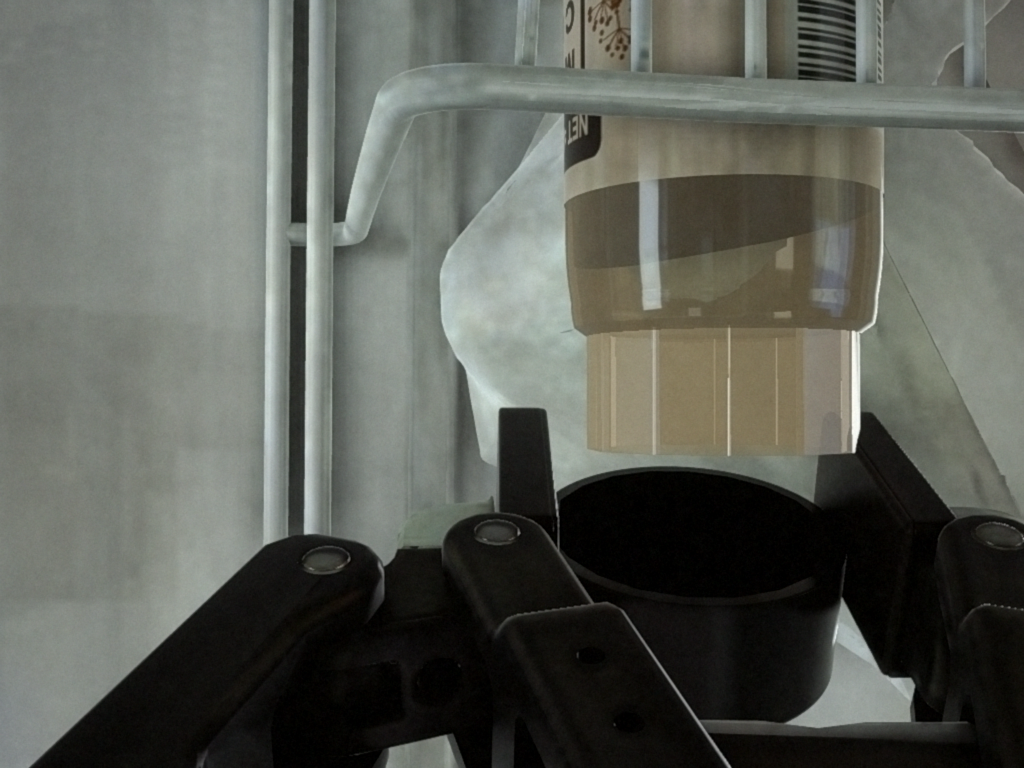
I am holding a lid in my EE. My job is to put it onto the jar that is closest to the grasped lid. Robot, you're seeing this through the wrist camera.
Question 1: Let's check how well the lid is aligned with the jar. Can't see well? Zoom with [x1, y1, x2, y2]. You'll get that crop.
[400, 218, 950, 768]
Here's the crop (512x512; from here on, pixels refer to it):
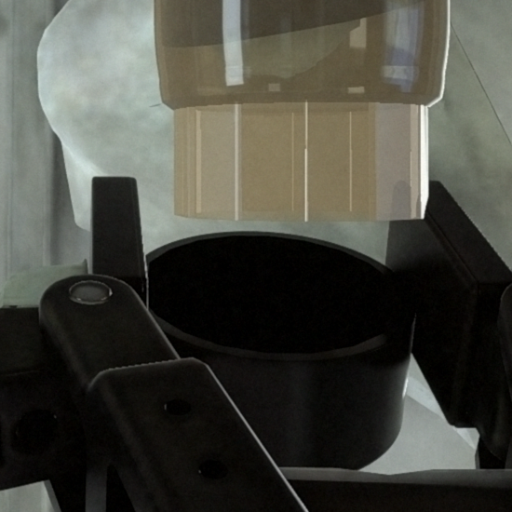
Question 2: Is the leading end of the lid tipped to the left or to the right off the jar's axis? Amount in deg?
3° right
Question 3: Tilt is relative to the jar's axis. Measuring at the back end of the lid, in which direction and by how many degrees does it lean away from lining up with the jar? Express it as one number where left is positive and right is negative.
+3°
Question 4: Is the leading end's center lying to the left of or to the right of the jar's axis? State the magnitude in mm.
4.5 mm left
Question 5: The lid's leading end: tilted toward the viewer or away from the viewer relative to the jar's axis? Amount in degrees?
20° toward
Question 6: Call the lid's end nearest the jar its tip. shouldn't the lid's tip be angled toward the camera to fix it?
no
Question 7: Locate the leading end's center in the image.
(268,287)
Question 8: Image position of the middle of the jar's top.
(298,216)
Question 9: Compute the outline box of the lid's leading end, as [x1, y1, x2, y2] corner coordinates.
[124, 230, 416, 362]
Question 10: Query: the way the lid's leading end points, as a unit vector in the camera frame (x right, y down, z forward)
[0.01, -0.94, -0.34]
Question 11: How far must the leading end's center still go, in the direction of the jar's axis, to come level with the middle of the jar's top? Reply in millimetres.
10.9 mm
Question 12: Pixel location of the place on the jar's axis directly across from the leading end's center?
(298,288)
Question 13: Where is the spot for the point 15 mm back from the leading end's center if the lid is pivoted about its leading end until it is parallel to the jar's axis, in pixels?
(267,385)
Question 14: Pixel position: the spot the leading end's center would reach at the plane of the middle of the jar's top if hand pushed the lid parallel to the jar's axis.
(268,216)
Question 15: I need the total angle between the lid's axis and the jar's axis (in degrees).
20
